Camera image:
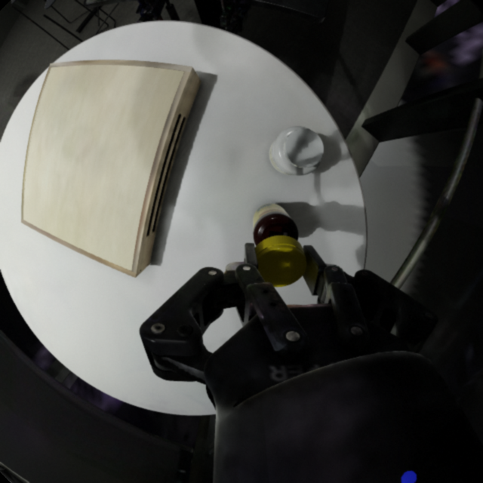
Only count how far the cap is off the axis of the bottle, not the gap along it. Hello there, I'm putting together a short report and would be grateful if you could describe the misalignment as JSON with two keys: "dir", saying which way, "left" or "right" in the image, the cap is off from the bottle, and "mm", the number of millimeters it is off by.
{"dir": "left", "mm": 4.3}
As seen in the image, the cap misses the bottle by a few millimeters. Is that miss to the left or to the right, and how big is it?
To the left, 4.3 mm
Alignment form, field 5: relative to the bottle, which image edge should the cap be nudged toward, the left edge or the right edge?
Right edge
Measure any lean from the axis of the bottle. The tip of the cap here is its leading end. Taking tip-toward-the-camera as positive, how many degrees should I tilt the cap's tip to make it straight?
-19.5 degrees
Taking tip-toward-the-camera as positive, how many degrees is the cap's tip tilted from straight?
19.5 degrees
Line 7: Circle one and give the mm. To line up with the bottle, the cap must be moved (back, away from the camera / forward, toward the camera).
Back, away from the camera, 8.9 mm
